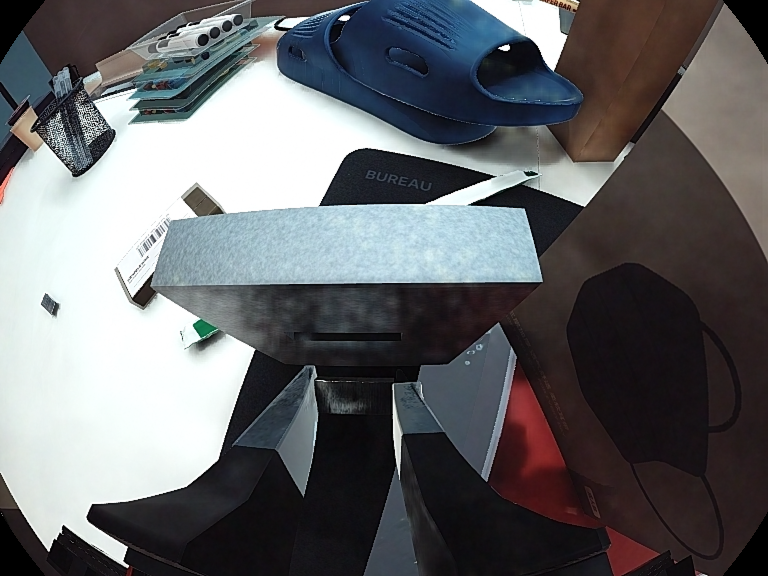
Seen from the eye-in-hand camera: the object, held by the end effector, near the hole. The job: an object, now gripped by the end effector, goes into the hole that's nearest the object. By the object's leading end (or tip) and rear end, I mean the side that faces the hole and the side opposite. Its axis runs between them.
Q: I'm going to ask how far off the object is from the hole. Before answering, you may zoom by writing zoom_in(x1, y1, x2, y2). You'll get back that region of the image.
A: zoom_in(210, 240, 460, 490)
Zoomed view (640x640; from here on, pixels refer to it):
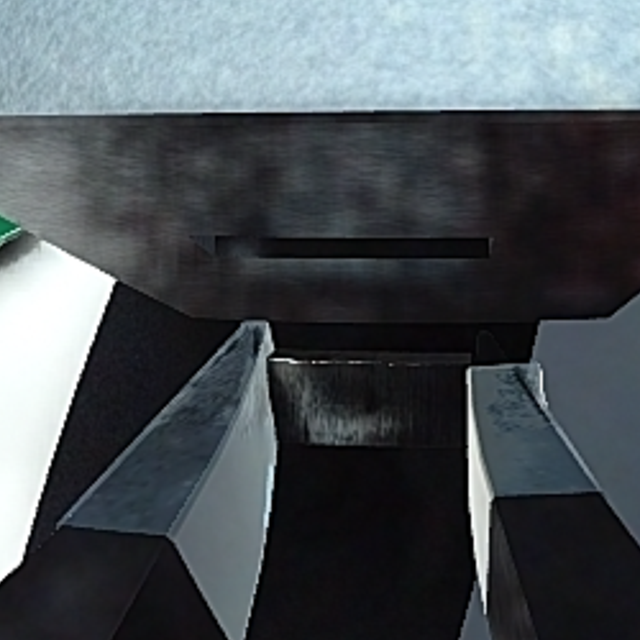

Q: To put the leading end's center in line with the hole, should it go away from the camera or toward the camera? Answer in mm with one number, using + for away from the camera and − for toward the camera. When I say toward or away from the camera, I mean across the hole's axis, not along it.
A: -20.9

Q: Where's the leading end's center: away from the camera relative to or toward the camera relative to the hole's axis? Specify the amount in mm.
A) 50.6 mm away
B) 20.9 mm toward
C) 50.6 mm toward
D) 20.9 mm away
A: D

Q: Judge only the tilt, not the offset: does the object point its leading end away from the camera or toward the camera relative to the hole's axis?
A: toward

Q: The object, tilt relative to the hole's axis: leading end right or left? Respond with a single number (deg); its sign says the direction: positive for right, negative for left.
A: -2

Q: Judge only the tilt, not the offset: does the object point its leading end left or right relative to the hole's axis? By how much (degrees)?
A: left, 2°

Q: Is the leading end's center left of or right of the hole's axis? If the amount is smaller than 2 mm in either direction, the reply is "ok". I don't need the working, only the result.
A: right

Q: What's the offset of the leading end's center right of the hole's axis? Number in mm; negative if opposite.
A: 2.9

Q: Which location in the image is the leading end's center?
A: [363, 355]

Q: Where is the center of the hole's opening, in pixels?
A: [342, 248]

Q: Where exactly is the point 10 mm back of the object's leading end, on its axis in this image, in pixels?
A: [365, 423]

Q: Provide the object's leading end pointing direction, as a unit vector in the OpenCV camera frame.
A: [-0.01, -1.00, 0.05]

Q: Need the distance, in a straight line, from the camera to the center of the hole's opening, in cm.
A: 9.1 cm

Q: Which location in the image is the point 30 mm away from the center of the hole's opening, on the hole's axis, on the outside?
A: [337, 512]

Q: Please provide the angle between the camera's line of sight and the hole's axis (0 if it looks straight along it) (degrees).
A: 77°

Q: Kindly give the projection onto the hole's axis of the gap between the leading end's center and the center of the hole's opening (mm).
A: 10.2 mm

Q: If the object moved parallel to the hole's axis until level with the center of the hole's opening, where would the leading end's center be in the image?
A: [364, 283]

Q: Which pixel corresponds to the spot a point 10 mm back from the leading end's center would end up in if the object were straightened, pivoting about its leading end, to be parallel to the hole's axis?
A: [362, 427]
